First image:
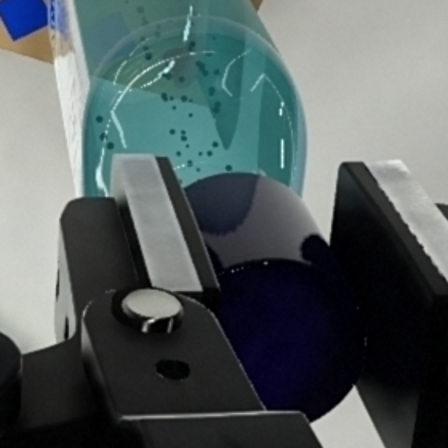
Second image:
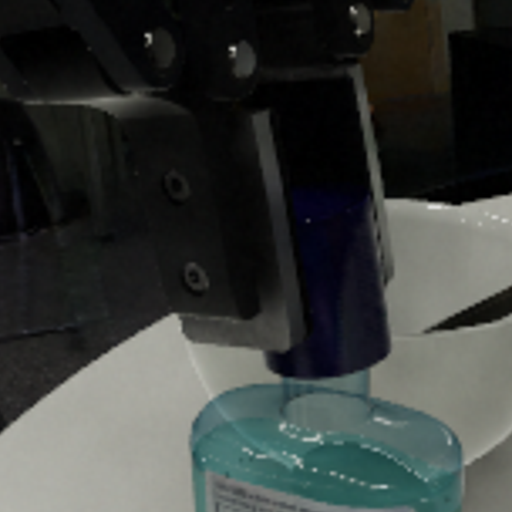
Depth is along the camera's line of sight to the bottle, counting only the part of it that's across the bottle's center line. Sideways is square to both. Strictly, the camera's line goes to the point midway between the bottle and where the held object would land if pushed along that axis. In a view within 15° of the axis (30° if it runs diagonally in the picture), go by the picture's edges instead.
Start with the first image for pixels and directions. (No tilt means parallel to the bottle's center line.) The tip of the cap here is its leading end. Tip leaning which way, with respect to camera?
Away from the camera.

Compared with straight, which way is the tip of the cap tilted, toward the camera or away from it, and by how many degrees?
Away from the camera, 7°

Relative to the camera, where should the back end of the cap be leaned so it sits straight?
Away from the camera

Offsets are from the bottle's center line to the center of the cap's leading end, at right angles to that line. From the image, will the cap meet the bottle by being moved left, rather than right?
Yes

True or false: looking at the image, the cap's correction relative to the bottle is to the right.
False

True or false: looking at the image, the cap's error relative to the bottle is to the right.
True
